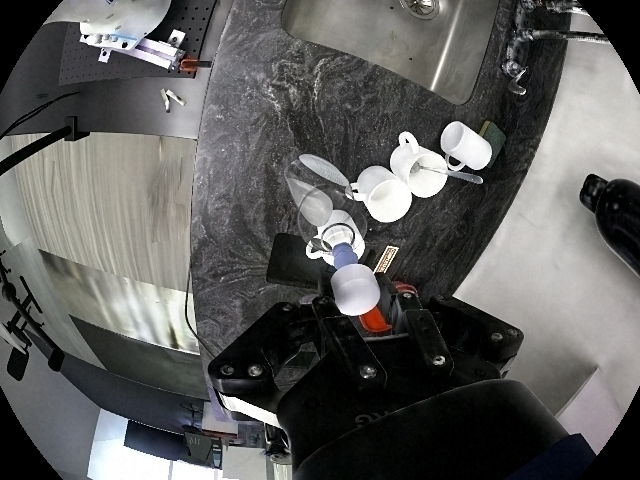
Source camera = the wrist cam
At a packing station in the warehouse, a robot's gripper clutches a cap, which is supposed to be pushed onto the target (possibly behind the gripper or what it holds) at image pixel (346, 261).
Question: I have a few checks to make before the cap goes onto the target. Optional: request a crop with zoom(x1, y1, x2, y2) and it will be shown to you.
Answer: zoom(270, 210, 380, 320)
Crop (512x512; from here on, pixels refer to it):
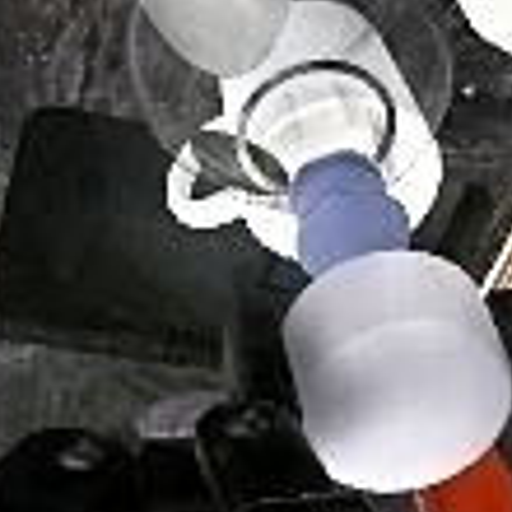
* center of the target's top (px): (354, 240)
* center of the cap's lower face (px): (384, 338)
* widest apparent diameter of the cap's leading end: 213 px
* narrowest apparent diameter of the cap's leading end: 164 px
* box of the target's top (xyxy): [295, 192, 412, 286]
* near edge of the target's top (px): (339, 195)
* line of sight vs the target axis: 41.1°
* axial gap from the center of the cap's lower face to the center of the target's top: 28.0 mm
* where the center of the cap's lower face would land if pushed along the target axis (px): (347, 224)
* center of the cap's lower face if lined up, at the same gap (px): (390, 355)
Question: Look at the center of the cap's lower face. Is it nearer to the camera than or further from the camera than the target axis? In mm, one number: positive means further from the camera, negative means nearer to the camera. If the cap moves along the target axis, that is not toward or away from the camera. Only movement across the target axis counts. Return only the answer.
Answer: -4.0
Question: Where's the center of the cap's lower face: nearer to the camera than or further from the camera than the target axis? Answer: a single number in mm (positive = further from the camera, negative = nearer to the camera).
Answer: -4.0
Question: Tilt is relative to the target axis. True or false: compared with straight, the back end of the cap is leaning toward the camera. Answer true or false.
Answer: true
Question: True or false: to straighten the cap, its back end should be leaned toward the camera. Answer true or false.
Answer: false
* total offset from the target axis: 4.0 mm
